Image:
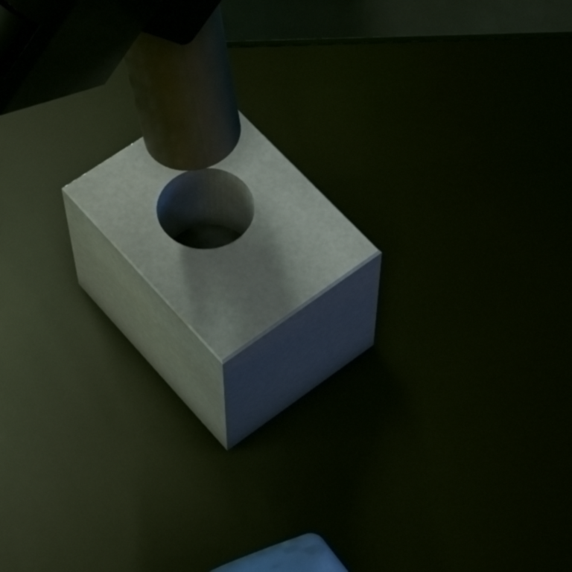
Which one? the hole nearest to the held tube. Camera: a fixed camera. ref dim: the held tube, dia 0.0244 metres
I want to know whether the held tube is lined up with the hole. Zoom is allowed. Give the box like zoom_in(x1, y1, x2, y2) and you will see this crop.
zoom_in(10, 0, 340, 330)
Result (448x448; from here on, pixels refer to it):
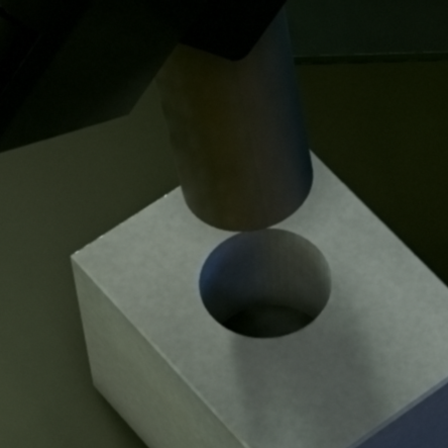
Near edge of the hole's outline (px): [269, 338]
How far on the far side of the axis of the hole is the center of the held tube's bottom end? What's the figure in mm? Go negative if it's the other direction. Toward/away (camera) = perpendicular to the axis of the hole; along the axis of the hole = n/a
2.0
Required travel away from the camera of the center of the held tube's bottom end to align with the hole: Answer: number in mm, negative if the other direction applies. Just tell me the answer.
-2.0
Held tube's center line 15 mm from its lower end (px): [236, 126]
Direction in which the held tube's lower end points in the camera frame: [0.09, 0.58, 0.81]
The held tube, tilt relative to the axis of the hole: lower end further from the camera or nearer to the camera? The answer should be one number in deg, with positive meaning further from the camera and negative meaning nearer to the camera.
-4
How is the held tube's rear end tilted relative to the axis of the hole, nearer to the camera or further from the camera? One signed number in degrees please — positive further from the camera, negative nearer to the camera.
4
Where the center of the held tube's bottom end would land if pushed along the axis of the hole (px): [254, 274]
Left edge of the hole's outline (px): [199, 286]
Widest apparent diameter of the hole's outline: 133 px
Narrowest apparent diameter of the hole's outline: 109 px
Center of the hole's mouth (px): [265, 282]
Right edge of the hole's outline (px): [331, 278]
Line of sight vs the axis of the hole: 34°
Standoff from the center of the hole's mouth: 30.4 mm
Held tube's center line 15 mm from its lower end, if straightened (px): [244, 130]
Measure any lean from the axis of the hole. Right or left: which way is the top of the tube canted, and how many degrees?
Left, 5 degrees
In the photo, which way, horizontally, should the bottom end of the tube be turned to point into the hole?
Left
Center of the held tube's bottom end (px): [247, 181]
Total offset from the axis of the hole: 2.9 mm
